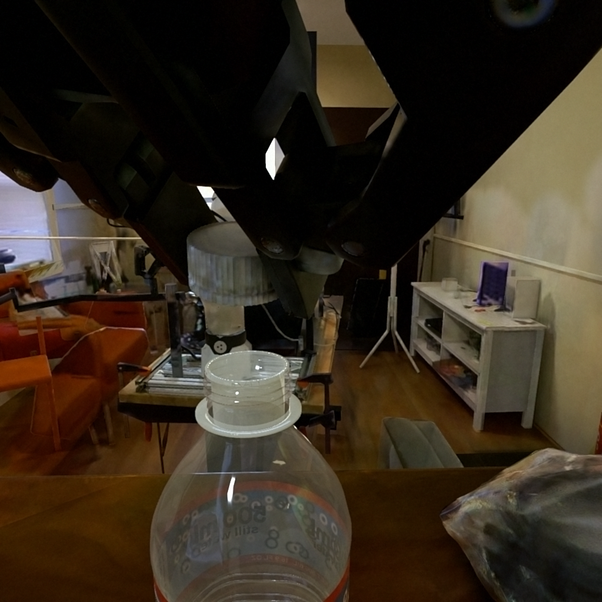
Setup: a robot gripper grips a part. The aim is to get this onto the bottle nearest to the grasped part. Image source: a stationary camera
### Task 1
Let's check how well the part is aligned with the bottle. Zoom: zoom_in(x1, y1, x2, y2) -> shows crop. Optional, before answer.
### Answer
zoom_in(170, 190, 390, 410)
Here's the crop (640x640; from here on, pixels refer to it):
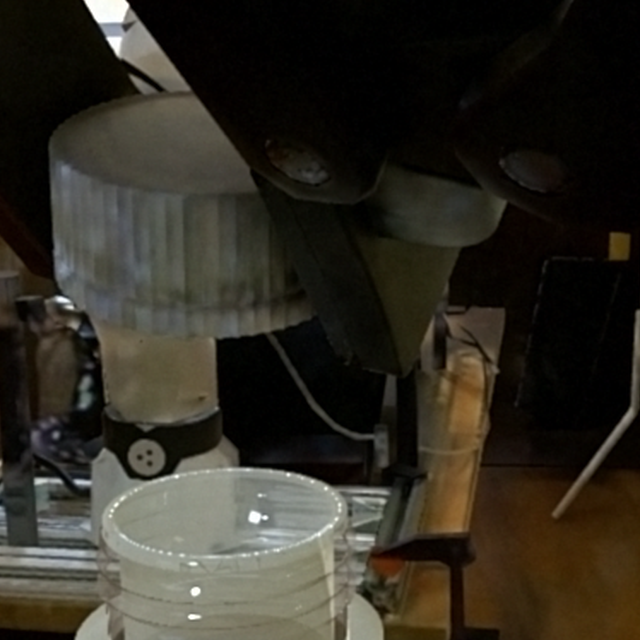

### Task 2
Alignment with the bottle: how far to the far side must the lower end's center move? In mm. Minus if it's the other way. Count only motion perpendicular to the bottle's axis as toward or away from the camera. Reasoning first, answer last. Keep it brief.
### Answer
Lower end at [207, 269], bottle at [226, 509]
Gap along the axis ≈ 23.5 mm
Pushed straight on, it lands at [213, 485]
Its miss has a component of 24.6 px to the far side
Scale that way ≈ 3.44 px/mm
Offset = 24.6 / 3.44 = 7.2 mm
Final answer: -7.2

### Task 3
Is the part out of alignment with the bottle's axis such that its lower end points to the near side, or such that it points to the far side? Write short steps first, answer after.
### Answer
If it were straight, the part would be seen about 79° from end-on
It's seen about 64° from end-on
Its upper end leans 79 - 64 = 15° to the near side, so its lower end points to the far side
Final answer: far side

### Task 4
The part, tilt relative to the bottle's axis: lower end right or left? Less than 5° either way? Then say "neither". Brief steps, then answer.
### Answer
Lower end at [207, 269]
10 mm back along its center line: [205, 179]
If it were straight, that would be at [204, 173]
The difference has a component of 1.0 px right
At about 10.04 px/mm, that's 1.0 / 10.04 = 0.1 mm
Its upper end leans asin(0.1 / 10) = 1° that way, so its lower end points left
Final answer: neither
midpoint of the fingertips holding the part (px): [251, 249]
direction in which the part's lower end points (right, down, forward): [-0.05, 0.88, 0.48]
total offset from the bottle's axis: 7.2 mm
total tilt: 15°
